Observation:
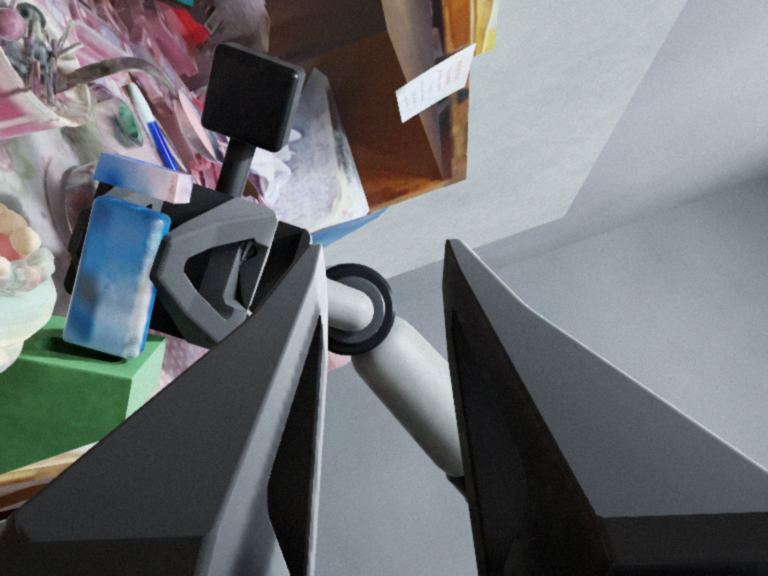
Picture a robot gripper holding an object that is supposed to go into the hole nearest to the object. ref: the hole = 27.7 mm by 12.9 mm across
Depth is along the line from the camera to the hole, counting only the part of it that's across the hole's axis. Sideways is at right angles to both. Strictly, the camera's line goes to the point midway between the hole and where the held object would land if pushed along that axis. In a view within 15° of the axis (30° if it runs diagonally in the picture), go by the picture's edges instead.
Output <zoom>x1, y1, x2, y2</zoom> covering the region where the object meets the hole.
<zoom>0, 110, 310, 420</zoom>
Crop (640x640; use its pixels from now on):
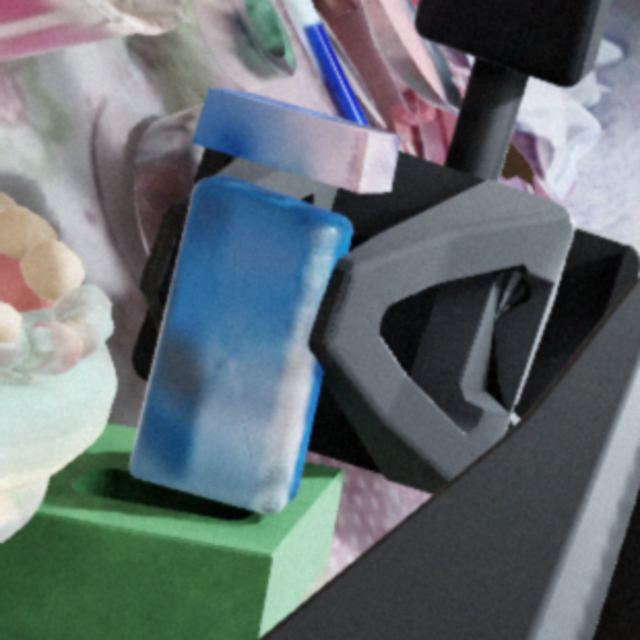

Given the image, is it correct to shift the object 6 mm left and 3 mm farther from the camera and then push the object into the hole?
Not yet. Twist the object 8° counterclockwise, as seen from its back end. Then make that move, and push it straight in.

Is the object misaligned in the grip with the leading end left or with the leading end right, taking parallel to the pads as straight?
right

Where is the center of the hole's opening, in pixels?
(169, 494)

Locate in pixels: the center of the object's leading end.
(211, 493)

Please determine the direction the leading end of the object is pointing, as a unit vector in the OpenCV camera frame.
[-0.27, 0.94, 0.19]

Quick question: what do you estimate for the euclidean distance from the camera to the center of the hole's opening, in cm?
22.3 cm

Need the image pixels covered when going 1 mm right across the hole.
6.8

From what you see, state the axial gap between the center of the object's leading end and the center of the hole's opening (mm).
2 mm

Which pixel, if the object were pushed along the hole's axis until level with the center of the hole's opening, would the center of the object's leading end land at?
(209, 504)

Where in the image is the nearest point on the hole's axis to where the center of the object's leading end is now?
(171, 482)

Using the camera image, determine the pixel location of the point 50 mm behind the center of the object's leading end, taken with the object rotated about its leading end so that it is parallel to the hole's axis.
(261, 198)
